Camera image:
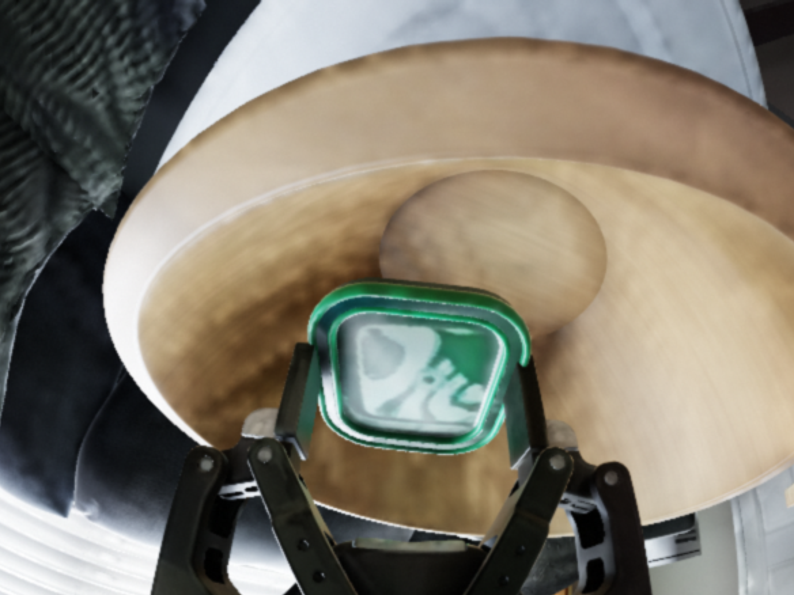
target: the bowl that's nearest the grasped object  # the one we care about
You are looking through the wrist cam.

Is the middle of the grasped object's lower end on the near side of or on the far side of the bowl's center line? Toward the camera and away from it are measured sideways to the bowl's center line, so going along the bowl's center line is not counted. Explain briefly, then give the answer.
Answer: Leading end at (415, 374), bowl at (481, 387)
Gap along the axis ≈ 13.6 mm
Pushed straight in, it lands at (417, 346)
Its miss has a component of 39.4 px to the near side
Scale that way ≈ 1.17 px/mm
Offset = 39.4 / 1.17 = 33.7 mm
So: near side
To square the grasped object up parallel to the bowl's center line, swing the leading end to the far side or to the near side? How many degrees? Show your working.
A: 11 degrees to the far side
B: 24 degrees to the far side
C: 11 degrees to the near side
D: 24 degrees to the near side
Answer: If it were straight, the grasped object would be seen about 59° from end-on
It's seen about 48° from end-on
Its tail end leans 59 - 48 = 11° to the near side, so its leading end points to the far side
So: C
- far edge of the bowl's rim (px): (467, 462)
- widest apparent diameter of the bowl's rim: 506 px
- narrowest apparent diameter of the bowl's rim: 325 px
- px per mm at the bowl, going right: 2.0
